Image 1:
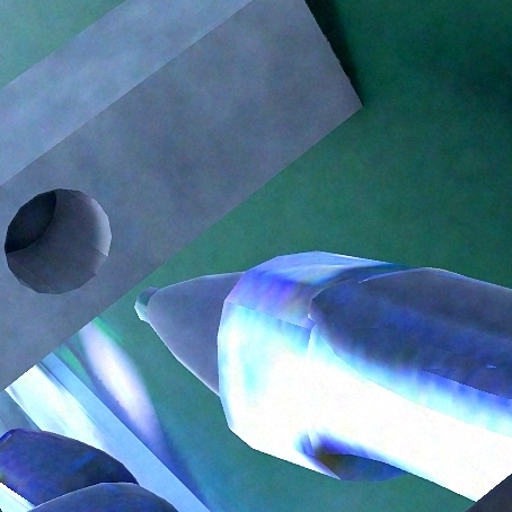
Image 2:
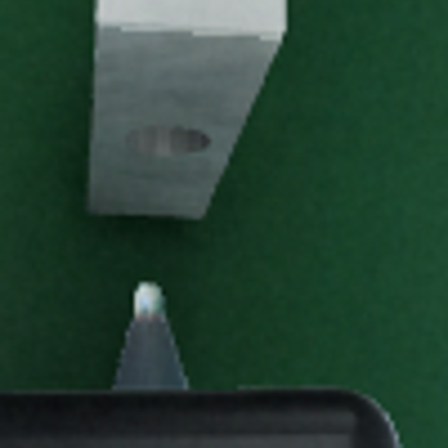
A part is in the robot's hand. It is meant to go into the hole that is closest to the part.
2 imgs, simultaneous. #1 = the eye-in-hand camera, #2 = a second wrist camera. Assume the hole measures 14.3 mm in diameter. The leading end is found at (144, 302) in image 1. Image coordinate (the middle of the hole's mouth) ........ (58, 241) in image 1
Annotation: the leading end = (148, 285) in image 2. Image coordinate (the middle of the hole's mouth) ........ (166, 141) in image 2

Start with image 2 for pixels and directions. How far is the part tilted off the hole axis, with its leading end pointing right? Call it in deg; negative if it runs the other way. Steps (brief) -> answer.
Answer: Leading end at (148, 285)
10 mm back along its center line: (149, 349)
If it were straight, that would be at (146, 349)
The difference has a component of 3.0 px right
At about 6.48 px/mm, that's 3.0 / 6.48 = 0.5 mm
Its back end leans asin(0.5 / 10) = 3° that way, so its leading end points left
Answer: -3

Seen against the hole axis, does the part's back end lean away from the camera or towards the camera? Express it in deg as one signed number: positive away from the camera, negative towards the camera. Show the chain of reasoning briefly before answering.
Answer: If it were straight, the part would be seen about 78° from end-on
It's seen about 87° from end-on
Its back end leans 87 - 78 = 9° away from the camera, so its leading end points towards the camera
Answer: 9

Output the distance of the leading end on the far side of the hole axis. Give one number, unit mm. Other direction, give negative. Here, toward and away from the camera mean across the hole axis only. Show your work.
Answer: Image 2: leading end at (148, 285), hole at (166, 141)
Image 1: leading end at (144, 302), hole at (58, 241)
Let g be the gap along the axis, d the offset away from image 2's camera, and s the offset to the right in image 2
s ≈ -2.2 mm
In image 2 it looks 22.6 mm out along the axis: 0.95 g + 0.33 d = 22.6
In image 1 it looks -0.1 mm across the axis (down is positive): -0.98 d - 0.22 s = -0.1
Solving: g = 23.6 mm, d = 0.6 mm
Answer: 0.6
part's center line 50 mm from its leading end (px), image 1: (393, 381)
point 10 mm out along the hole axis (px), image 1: (87, 262)
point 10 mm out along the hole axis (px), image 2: (165, 200)
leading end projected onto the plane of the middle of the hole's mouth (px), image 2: (153, 141)
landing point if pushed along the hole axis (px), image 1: (72, 250)

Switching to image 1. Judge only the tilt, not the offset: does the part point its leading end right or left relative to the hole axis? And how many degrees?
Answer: left, 6 degrees

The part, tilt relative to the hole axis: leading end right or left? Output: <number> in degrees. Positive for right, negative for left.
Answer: -6
